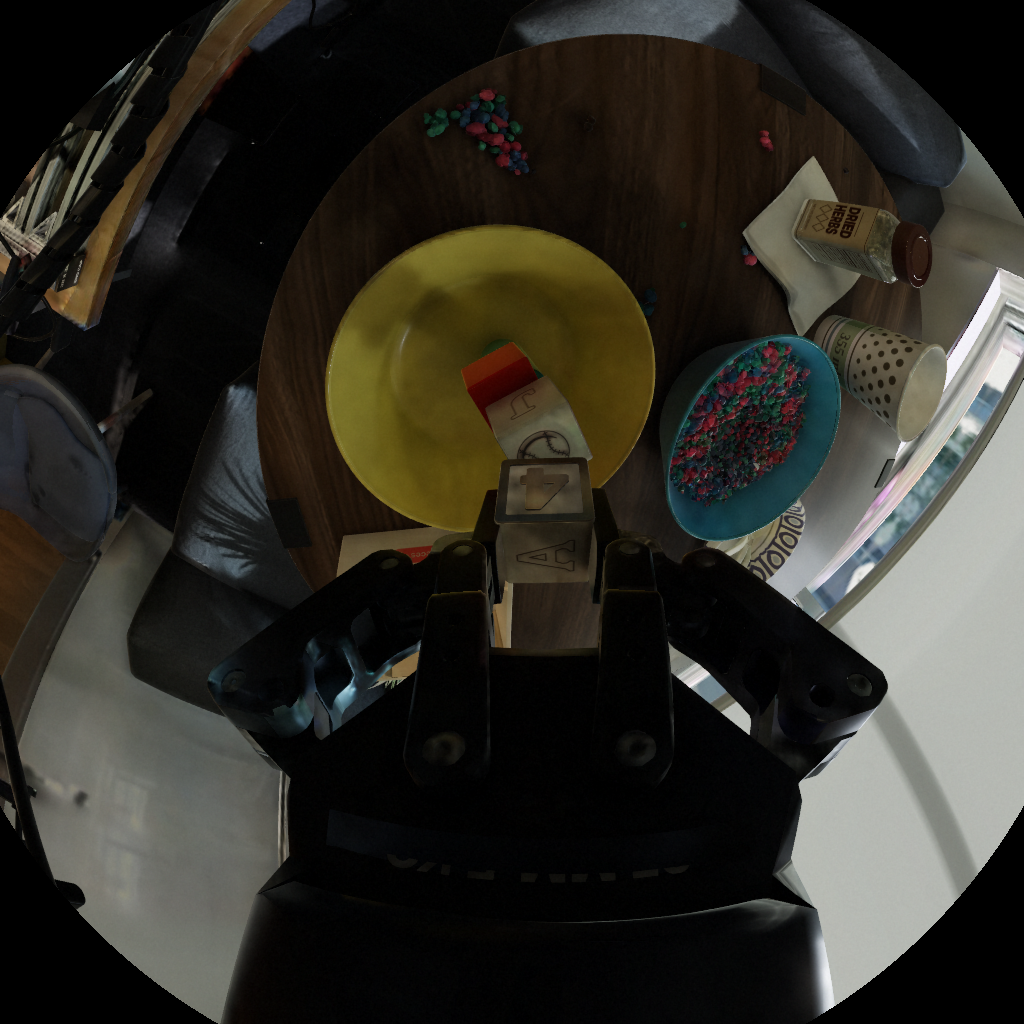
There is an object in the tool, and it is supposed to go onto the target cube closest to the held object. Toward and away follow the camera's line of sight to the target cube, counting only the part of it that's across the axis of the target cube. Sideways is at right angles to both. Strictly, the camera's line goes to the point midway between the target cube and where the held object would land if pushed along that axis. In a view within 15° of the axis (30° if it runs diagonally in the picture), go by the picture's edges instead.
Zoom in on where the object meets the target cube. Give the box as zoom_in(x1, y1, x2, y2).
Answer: zoom_in(440, 360, 660, 580)
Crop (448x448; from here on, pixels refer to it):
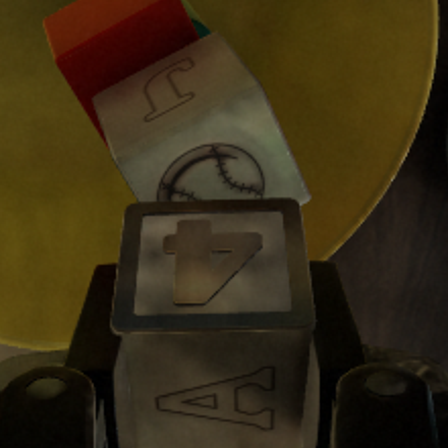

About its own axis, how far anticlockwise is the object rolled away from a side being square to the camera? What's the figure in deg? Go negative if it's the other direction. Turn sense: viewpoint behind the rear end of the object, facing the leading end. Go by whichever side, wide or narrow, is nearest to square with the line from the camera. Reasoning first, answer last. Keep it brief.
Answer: Across its leading end, its midline runs from (134, 269) to (297, 263)
Square to the camera, that would run from (134, 267) to (297, 265)
So it's rolled about 2° anticlockwise
Answer: 2

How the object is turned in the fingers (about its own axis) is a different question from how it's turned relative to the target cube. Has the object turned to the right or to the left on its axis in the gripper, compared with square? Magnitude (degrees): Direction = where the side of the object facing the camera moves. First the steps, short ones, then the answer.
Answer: Across its leading end, its midline runs from (134, 269) to (297, 263)
Square in the fingers, that would run from (134, 267) to (297, 265)
So it's rolled about 2° to the left
Answer: 2° left

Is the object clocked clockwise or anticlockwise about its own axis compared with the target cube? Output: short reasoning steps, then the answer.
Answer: Across its leading end, its midline runs from (134, 269) to (297, 263)
Matched to the target cube, that would run from (142, 290) to (293, 241)
So it's rolled about 21° clockwise
Answer: Clockwise

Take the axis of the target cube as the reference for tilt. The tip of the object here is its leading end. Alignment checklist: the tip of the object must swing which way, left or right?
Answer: left

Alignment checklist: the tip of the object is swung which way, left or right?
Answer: right

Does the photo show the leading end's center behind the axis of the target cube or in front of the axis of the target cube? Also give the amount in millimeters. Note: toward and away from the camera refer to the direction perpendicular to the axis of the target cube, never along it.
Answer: 5.9 mm behind
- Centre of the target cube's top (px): (218, 181)
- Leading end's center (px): (215, 266)
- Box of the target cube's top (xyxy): [111, 81, 315, 272]
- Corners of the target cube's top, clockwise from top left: (111, 160), (261, 81), (315, 202), (179, 272)
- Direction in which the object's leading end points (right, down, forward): [0.06, -0.69, 0.72]
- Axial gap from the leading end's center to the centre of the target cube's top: 15.5 mm
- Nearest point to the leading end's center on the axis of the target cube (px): (241, 224)
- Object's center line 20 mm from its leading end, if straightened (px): (247, 337)
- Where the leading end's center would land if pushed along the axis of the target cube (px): (195, 221)
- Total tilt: 15°
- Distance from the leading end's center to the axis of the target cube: 9.4 mm
